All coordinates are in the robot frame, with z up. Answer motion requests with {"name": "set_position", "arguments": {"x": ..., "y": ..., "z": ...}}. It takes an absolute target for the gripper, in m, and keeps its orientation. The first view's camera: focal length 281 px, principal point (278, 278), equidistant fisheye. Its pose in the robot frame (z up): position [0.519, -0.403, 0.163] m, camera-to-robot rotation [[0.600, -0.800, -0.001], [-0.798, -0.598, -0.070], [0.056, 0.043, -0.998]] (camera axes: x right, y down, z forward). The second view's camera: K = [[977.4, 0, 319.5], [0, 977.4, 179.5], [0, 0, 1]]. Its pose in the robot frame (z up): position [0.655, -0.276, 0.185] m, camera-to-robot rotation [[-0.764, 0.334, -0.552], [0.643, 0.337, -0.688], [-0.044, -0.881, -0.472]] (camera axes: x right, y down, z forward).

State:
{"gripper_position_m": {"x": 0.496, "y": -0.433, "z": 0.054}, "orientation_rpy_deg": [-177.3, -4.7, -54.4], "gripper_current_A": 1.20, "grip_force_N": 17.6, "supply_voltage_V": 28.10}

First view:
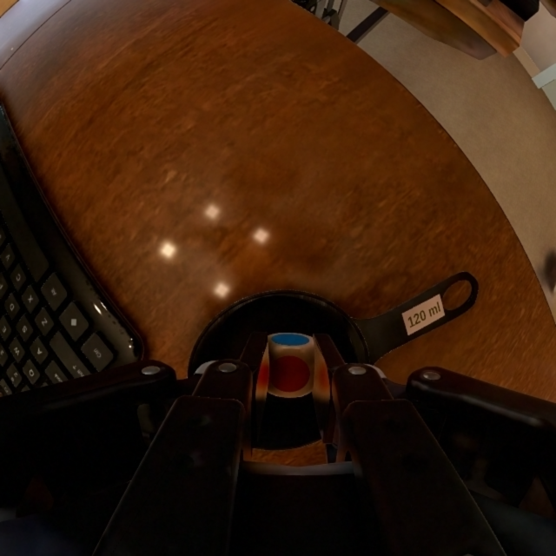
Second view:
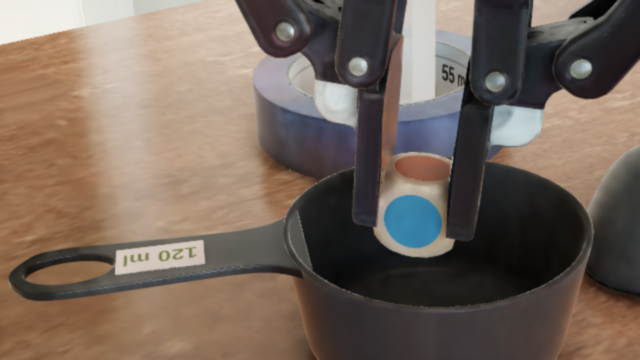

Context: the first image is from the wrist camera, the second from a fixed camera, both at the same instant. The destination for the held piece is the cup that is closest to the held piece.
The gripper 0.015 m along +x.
{"name": "set_position", "arguments": {"x": 0.511, "y": -0.433, "z": 0.054}}
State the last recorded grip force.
17.6 N
